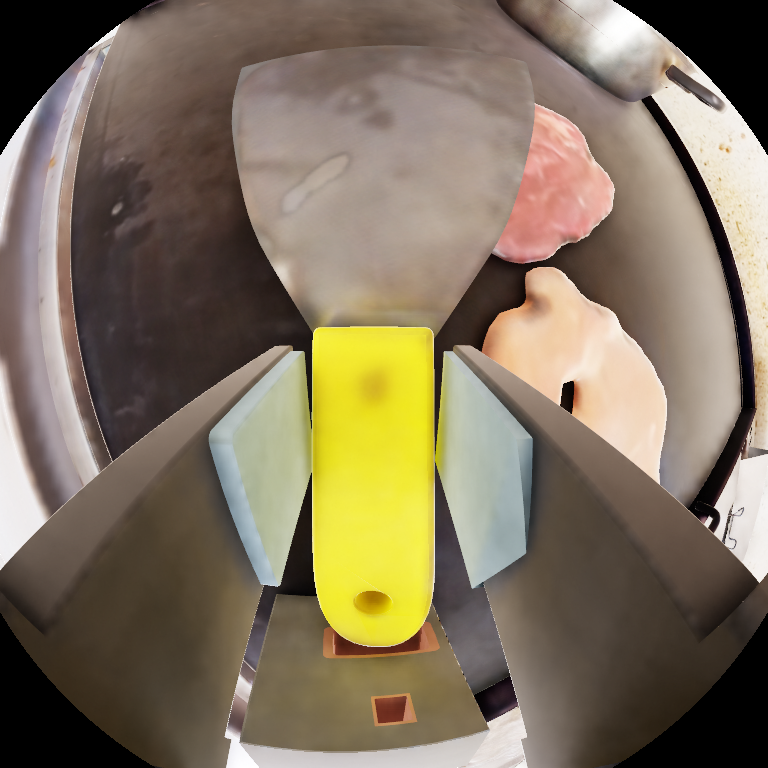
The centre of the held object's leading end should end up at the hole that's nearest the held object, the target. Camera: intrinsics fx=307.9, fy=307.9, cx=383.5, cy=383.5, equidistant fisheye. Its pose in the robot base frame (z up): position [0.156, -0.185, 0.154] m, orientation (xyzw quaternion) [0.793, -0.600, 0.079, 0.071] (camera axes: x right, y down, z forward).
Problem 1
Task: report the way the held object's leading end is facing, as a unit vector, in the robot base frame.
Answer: [-0.95, -0.29, -0.11]
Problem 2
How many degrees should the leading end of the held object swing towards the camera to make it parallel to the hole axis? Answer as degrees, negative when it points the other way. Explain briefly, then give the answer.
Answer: If it were straight, the held object would be seen about 43° from end-on
It's seen about 36° from end-on
Its back end leans 43 - 36 = 7° nearer to the camera, so its leading end points further from the camera
Answer: 7
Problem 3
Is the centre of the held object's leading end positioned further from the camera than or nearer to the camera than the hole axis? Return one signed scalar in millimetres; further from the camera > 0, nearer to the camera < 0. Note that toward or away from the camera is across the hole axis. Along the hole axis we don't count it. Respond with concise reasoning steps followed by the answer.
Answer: Leading end at x=375, y=634, hole at x=380, y=640
Gap along the axis ≈ 4.4 mm
Pushed straight in, it lands at x=375, y=642
Its miss has a component of 1.8 px nearer to the camera
Scale that way ≈ 1.9 px/mm
Offset = 1.8 / 1.9 = 0.9 mm
Answer: -0.9
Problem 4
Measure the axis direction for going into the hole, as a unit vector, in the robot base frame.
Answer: [-0.97, -0.25, 0.00]
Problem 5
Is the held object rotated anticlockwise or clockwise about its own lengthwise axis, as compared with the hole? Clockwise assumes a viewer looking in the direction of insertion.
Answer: clockwise
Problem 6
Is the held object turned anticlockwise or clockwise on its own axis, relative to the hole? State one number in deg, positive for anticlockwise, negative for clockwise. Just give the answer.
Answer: -10
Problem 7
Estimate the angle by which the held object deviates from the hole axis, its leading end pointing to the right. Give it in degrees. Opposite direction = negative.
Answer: 1
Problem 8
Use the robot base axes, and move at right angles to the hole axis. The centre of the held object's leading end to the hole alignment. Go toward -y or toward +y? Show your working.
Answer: Move to the right ≈ 1.6 mm, along [0.25, -0.95, 0.21]
Move further from the camera ≈ 0.9 mm, along [0.05, -0.20, -0.98]
y: 1.6 × -0.95 + 0.9 × -0.2 = -1.7 mm
Answer: -y
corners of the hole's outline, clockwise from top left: x=332, y=629, x=422, y=624, x=430, y=648, x=332, y=655
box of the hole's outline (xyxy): [332, 624, 430, 655]
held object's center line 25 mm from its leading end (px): x=375, y=589
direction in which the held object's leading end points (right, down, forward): [-0.01, 0.99, 0.13]
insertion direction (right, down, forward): [-0.02, 1.00, 0.01]
